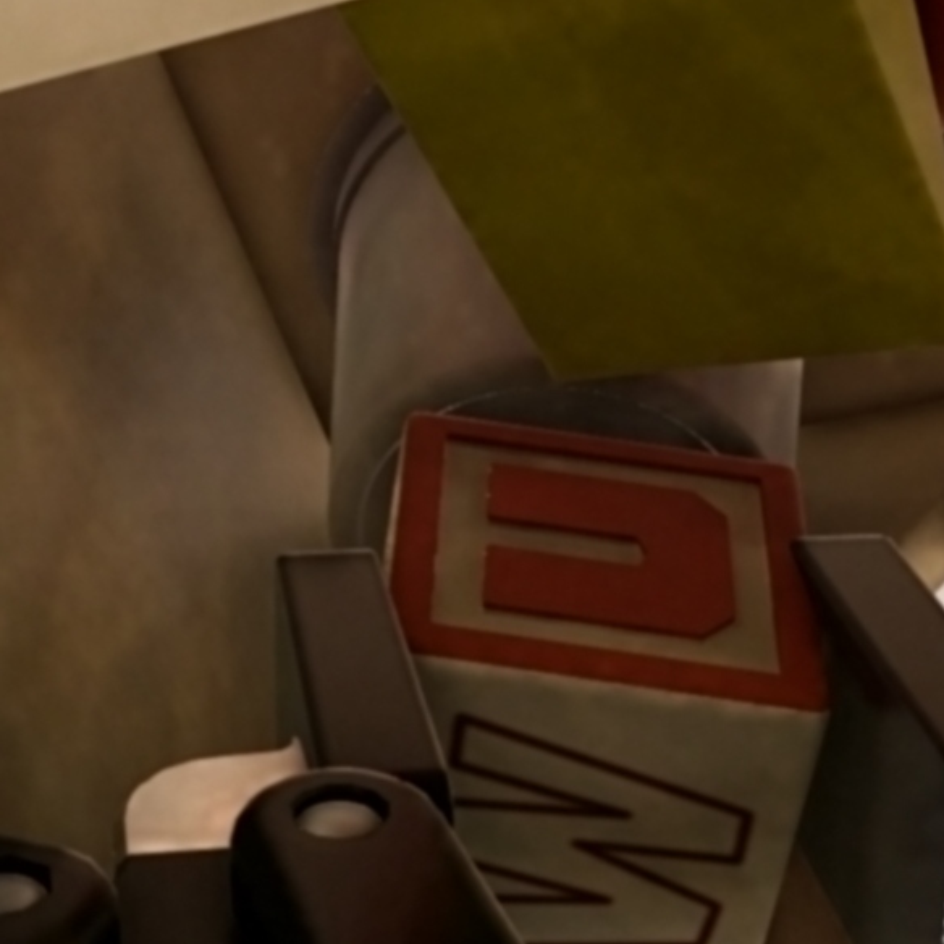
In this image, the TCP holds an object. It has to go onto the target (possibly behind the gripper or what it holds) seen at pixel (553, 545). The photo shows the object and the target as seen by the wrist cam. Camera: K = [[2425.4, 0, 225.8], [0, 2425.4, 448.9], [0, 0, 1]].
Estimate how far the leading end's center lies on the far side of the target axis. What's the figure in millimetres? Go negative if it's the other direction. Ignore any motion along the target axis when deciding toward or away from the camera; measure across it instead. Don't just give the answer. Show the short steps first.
Leading end at (570, 590), target at (553, 545)
Gap along the axis ≈ 5.7 mm
Pushed straight on, it lands at (573, 543)
Its miss has a component of 3.3 px to the near side
Scale that way ≈ 9.37 px/mm
Offset = 3.3 / 9.37 = 0.4 mm
Answer: -0.4

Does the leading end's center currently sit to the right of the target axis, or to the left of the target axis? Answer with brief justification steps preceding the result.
Leading end at (570, 590), target at (553, 545)
Gap along the axis ≈ 5.7 mm
Pushed straight on, it lands at (573, 543)
Its miss has a component of 18.9 px right
Scale that way ≈ 12.47 px/mm
Offset = 18.9 / 12.47 = 1.5 mm
Answer: right

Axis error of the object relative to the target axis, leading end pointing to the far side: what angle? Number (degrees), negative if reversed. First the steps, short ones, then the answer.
Leading end at (570, 590)
20 mm back along its center line: (570, 753)
If it were straight, that would be at (560, 773)
The difference has a component of 19.4 px to the near side
At about 9.71 px/mm, that's 19.4 / 9.71 = 2.0 mm
Its tail end leans asin(2.0 / 20) = 6° that way, so its leading end points to the far side
Answer: 6

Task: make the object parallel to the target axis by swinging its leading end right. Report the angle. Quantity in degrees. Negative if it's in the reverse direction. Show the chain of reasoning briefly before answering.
Leading end at (570, 590)
20 mm back along its center line: (570, 753)
If it were straight, that would be at (560, 773)
The difference has a component of 8.5 px right
At about 13.94 px/mm, that's 8.5 / 13.94 = 0.6 mm
Its tail end leans asin(0.6 / 20) = 2° that way, so its leading end points left
Answer: 2
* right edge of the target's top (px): (790, 560)
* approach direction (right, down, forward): [0.14, -0.62, 0.77]
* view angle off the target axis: 41°
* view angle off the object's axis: 36°
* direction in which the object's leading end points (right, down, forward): [0.12, -0.54, 0.83]
